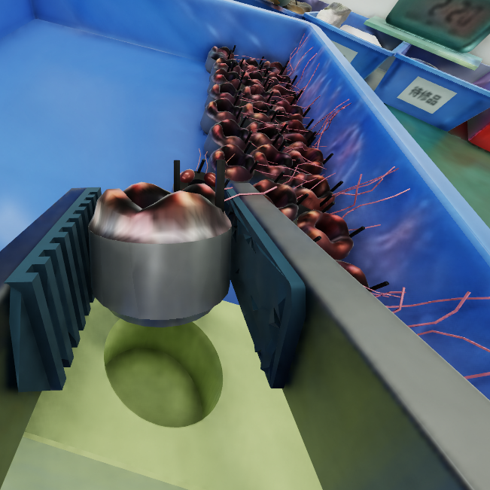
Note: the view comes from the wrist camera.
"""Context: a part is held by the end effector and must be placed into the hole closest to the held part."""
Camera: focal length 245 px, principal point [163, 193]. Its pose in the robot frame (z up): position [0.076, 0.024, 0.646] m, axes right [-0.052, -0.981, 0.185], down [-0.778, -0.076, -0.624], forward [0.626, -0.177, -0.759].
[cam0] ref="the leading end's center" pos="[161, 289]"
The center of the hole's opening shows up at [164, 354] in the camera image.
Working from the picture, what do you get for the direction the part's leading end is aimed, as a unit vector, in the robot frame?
[-0.69, -0.11, -0.72]

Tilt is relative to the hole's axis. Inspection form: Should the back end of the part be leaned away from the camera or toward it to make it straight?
The back end should be leaned 6° toward the camera.

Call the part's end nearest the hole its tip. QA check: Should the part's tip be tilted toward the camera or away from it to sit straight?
The tip should be tilted 6° away from the camera.

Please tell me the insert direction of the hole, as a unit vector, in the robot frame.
[-0.52, 0.12, -0.85]

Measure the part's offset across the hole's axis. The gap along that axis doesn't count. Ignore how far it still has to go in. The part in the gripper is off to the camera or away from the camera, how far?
To the camera, 4.2 mm.

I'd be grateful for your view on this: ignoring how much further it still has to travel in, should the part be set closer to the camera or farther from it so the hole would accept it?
farther

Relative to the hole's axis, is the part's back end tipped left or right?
left
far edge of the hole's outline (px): [176, 312]
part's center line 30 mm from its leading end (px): [159, 178]
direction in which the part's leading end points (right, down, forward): [0.01, 0.99, 0.14]
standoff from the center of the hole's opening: 25.0 mm
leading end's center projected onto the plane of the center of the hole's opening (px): [140, 356]
